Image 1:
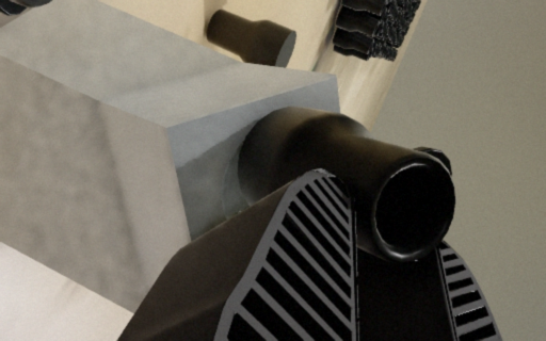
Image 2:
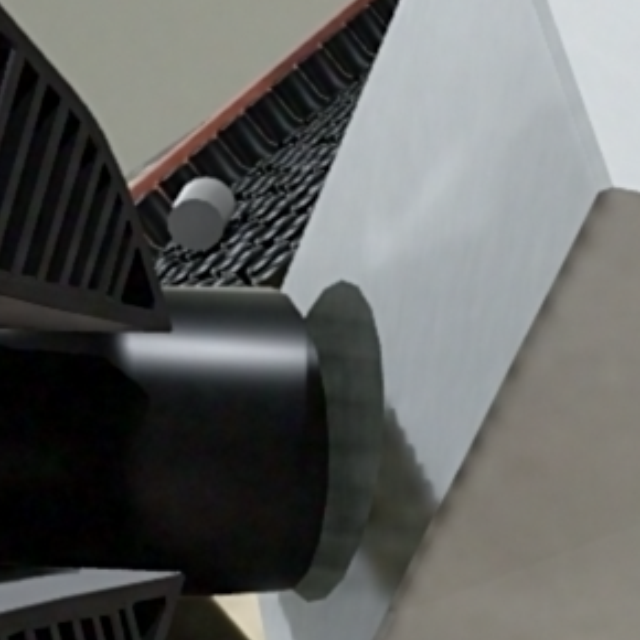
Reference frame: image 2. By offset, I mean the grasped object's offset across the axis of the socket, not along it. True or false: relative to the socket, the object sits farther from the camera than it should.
True
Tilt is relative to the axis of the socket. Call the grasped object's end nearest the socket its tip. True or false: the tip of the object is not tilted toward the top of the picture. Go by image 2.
False
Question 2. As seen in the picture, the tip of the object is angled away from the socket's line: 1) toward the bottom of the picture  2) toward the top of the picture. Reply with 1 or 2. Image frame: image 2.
2
